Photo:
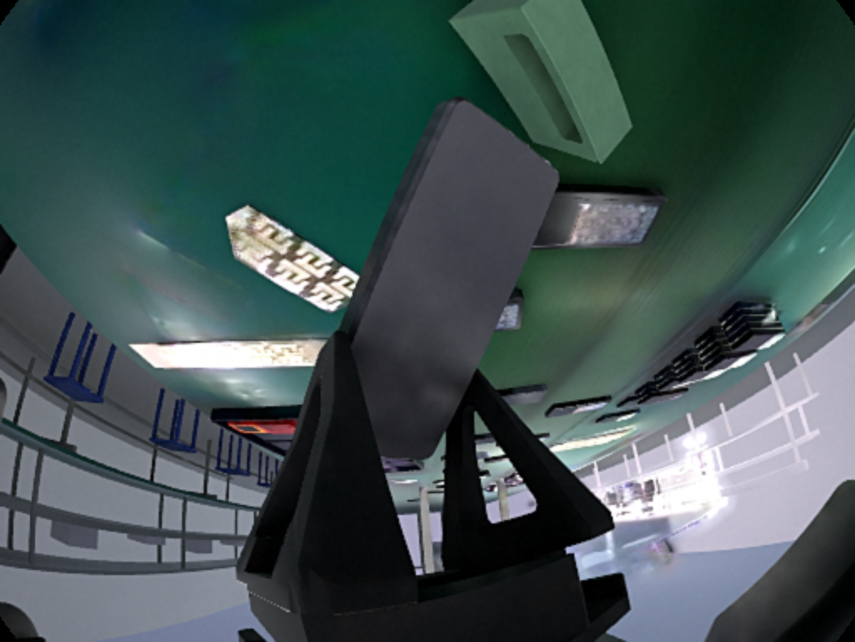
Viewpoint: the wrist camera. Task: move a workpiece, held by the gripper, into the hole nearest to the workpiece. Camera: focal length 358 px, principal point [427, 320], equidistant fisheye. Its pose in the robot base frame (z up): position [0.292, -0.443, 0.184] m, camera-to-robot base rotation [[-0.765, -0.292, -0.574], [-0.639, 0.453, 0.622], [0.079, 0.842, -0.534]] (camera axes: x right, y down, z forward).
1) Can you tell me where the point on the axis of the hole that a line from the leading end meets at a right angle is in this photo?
[504, 136]
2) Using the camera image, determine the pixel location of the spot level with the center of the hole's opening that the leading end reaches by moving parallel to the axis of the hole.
[552, 89]
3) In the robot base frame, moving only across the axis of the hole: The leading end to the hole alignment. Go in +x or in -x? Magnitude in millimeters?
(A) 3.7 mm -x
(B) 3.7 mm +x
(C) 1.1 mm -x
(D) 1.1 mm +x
C
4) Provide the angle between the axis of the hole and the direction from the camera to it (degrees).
58 degrees
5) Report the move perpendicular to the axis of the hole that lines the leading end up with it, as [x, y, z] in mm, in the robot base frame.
[-1.1, 2.0, -2.9]
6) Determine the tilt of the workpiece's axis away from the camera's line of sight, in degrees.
67 degrees
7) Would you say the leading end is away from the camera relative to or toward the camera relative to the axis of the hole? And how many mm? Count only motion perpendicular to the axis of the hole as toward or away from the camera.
toward, 3.7 mm
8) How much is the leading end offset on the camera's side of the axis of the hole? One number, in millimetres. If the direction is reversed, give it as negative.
3.7
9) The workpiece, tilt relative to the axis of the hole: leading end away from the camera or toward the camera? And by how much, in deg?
away, 2 degrees
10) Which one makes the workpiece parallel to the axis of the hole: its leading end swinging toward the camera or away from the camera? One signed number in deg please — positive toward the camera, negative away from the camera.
2
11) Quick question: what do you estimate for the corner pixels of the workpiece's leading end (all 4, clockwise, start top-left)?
[443, 98], [461, 91], [563, 171], [542, 170]
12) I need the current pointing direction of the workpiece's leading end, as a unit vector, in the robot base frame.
[0.05, -0.76, -0.65]
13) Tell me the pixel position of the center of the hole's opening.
[547, 91]
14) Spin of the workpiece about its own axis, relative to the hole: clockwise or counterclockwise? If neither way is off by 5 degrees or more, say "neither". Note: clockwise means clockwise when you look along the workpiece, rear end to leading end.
counterclockwise
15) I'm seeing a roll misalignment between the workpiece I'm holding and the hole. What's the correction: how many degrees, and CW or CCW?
9° CW
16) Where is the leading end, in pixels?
[508, 135]
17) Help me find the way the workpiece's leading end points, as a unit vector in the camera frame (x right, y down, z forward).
[0.40, -0.90, -0.16]
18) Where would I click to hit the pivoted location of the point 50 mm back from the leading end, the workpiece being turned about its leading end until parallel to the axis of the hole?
[413, 241]
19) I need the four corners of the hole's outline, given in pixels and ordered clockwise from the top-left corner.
[501, 35], [526, 33], [584, 144], [562, 138]
